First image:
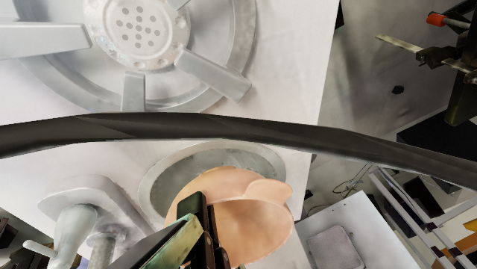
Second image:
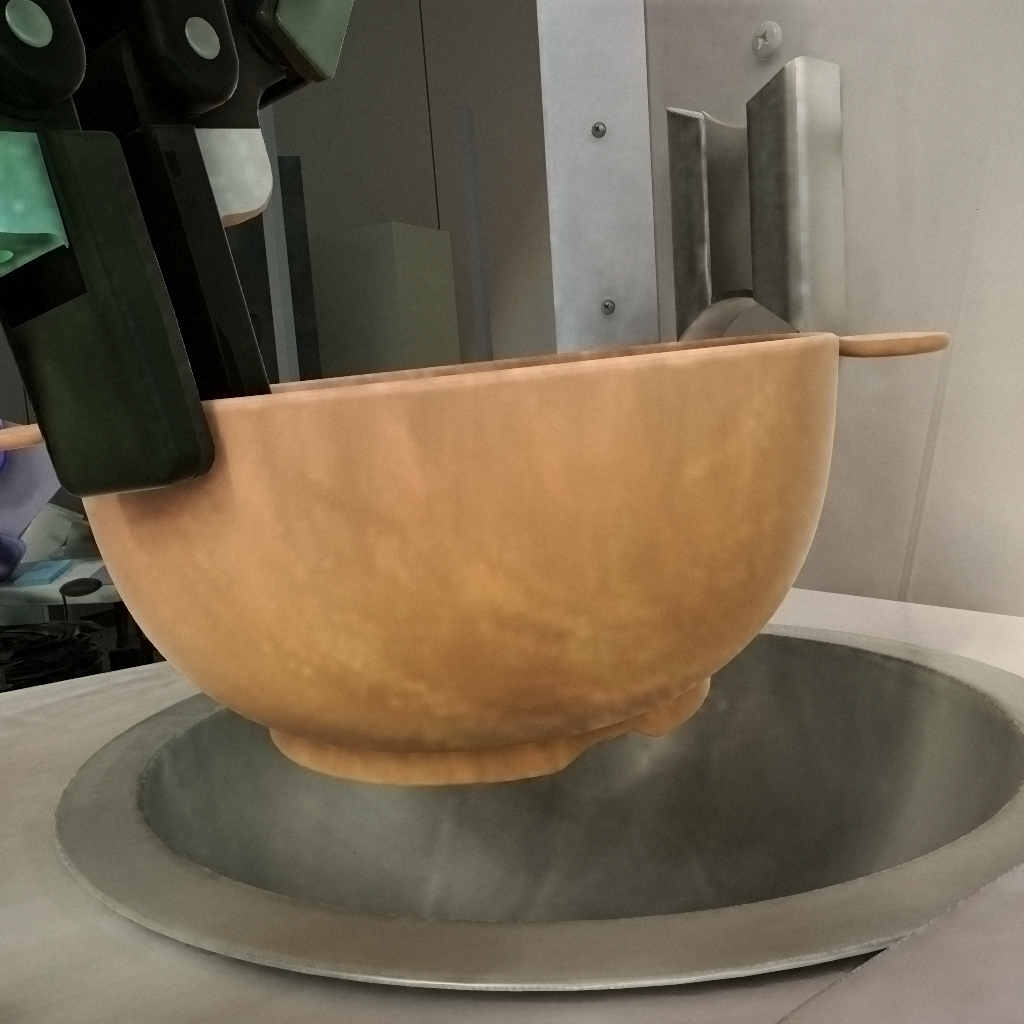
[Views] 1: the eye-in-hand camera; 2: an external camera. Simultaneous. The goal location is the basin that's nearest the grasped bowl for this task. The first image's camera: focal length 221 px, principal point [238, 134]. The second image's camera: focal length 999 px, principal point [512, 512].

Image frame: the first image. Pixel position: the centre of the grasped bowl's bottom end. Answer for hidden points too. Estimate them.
[223, 190]
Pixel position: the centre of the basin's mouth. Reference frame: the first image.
[217, 193]
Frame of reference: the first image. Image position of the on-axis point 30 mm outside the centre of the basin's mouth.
[221, 217]
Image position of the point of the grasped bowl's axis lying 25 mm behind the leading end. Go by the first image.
[226, 209]
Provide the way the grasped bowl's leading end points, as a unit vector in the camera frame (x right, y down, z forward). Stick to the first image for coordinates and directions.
[-0.18, -0.60, 0.78]
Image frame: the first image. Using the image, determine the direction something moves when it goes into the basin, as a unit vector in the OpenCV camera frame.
[-0.21, -0.65, 0.73]
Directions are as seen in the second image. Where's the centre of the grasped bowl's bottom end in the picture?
[491, 695]
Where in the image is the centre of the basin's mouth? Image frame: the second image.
[572, 719]
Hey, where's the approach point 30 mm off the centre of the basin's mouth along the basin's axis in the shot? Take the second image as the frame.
[563, 549]
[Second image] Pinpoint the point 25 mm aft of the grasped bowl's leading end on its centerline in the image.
[475, 555]
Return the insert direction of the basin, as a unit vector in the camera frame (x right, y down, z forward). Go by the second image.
[0.06, 0.99, 0.10]
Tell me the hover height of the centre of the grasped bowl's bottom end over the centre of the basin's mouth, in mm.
5.2
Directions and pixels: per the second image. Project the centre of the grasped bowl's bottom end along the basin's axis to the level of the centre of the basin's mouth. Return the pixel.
[493, 724]
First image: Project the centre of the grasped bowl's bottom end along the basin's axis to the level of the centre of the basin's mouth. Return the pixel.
[222, 186]
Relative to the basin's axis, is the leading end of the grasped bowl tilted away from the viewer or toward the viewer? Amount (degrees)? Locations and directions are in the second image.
3° away
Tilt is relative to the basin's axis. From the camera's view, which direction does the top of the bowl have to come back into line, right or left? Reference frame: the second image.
Right
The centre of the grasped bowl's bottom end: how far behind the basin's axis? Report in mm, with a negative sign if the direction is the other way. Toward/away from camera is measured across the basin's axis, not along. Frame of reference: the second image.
-0.2
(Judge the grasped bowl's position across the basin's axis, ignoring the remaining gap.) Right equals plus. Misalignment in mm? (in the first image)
7.5 mm
